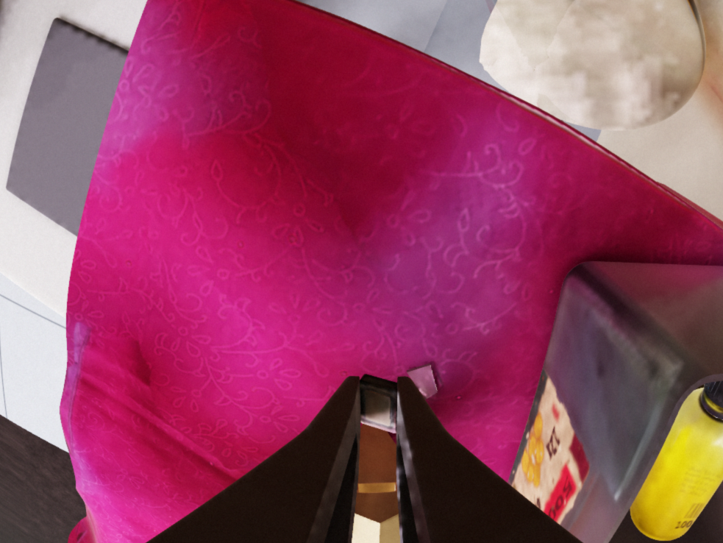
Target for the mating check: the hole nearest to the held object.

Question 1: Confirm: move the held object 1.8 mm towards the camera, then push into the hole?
No. That move goes the wrong way. Tilt the held object's tail end 4.2° away from the camera, pivoting on its leading end. Turn it 27.8° counterclockwise, as seen from its tail end. Shift the held object 1.8 mm away from the camera. Then guide it straight in.
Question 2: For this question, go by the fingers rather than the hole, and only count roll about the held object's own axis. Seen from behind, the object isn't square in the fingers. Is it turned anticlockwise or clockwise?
clockwise
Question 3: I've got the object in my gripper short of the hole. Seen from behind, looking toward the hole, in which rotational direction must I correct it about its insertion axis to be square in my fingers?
Counter-clockwise
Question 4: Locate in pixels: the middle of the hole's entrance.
(377, 487)
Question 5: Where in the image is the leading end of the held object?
(380, 425)
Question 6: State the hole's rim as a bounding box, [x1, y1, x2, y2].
[358, 482, 395, 492]
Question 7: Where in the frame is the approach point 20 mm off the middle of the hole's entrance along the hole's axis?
(377, 443)
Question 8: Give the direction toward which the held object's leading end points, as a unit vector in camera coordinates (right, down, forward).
[0.01, 0.92, 0.39]
